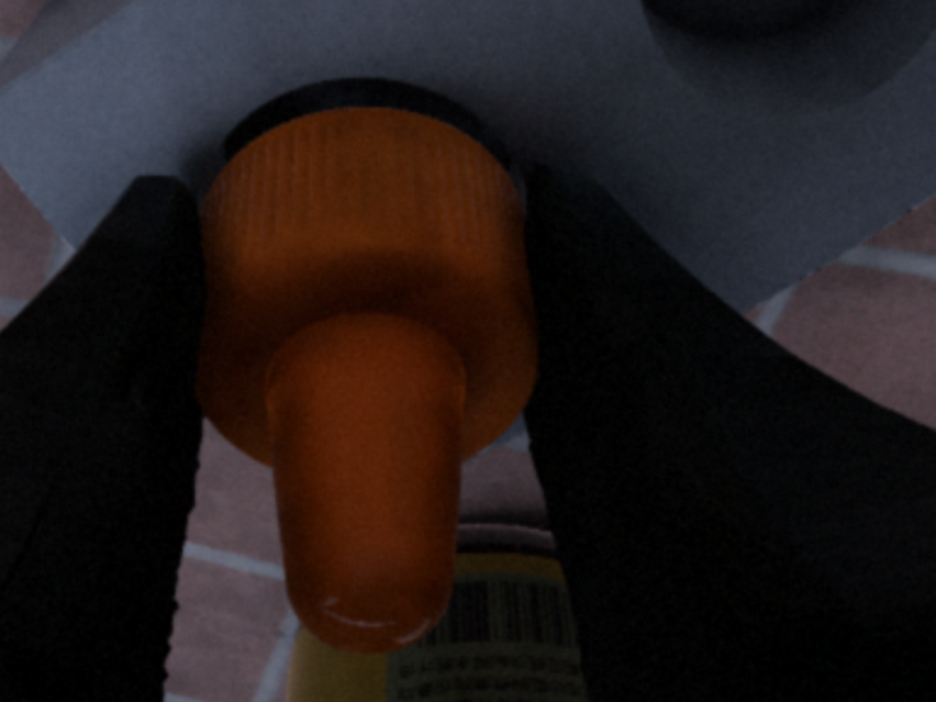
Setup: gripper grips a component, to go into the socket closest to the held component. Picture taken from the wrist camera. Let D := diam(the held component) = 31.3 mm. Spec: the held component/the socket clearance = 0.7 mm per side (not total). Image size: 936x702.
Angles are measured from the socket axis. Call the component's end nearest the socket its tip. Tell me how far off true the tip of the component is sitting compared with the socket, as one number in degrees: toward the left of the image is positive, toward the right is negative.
4°

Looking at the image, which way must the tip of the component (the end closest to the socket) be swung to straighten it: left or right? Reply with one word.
right

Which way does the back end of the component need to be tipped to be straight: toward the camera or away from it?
The back end needs to be tipped toward the camera.
